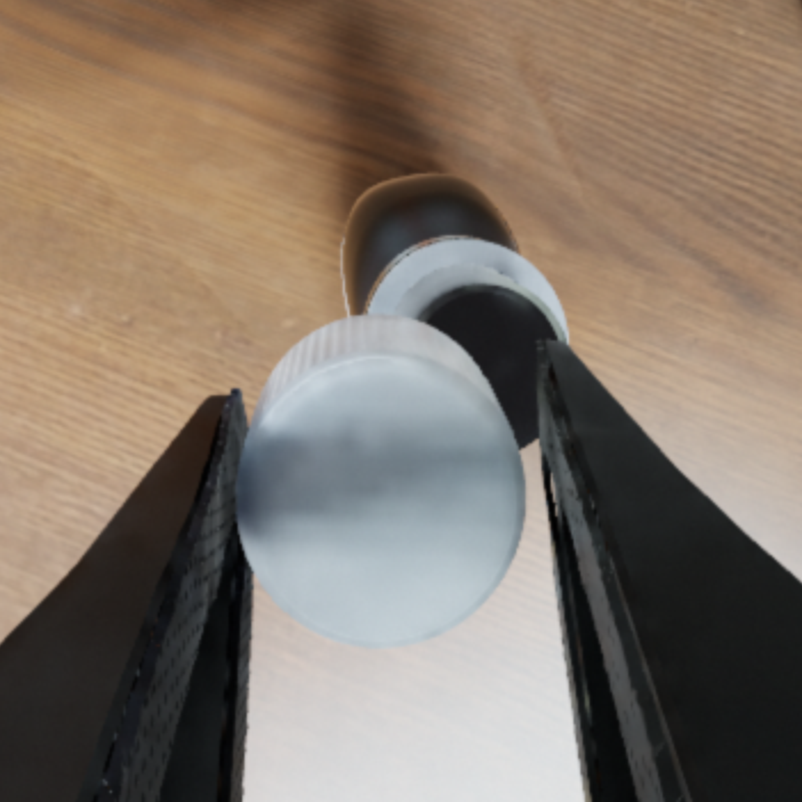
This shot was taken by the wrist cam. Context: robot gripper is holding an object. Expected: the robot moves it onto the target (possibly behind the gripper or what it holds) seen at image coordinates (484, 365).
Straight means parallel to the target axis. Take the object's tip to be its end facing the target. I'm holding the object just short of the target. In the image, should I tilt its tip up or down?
Down

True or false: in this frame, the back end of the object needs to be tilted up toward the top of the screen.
True

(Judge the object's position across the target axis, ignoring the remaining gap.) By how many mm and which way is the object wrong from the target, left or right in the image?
13.6 mm left

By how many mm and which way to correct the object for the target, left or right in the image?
13.6 mm right

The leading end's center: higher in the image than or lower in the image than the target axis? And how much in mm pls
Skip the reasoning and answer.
Lower, 7.8 mm

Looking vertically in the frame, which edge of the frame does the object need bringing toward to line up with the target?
The top edge
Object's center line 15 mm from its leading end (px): (381, 497)
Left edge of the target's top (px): (395, 366)
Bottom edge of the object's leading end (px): (376, 567)
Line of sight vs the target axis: 15°

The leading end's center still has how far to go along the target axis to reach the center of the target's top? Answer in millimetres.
Hard to tell when looking along the axis: about 0 to 6 mm. A look from the side would help.
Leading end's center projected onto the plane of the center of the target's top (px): (375, 431)
